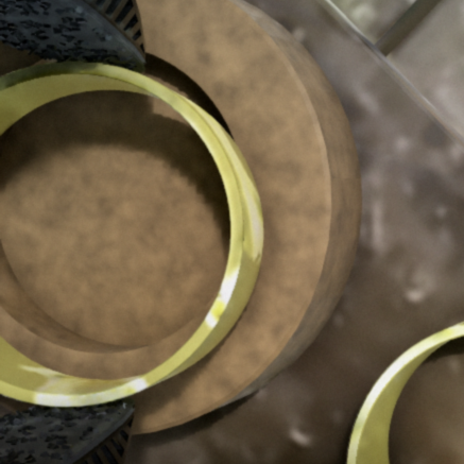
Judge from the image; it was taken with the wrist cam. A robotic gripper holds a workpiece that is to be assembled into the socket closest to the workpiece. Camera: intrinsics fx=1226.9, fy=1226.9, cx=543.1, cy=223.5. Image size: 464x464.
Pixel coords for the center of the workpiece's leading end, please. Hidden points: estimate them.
(108, 234)
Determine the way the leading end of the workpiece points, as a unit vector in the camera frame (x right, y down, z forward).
[-0.07, 0.02, 1.00]
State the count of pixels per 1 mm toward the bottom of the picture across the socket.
5.8
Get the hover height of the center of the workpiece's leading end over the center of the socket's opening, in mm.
6
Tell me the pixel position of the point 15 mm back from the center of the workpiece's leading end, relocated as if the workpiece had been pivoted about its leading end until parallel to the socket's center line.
(60, 238)
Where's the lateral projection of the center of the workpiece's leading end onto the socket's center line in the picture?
(80, 200)
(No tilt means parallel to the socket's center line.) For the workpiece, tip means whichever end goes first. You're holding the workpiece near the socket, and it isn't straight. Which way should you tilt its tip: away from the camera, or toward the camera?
toward
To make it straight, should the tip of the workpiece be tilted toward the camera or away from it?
The tip should be tilted 13° toward the camera.
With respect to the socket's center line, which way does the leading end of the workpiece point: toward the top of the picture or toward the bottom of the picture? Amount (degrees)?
2° down
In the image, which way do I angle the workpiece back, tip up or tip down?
Tip up
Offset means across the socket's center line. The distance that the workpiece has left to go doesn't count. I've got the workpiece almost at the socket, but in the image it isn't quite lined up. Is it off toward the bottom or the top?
bottom
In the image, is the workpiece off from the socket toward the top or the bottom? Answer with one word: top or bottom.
bottom
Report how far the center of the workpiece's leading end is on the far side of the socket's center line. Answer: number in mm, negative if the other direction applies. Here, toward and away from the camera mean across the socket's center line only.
-5
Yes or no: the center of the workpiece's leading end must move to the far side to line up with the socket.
Yes
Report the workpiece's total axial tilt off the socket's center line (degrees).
13
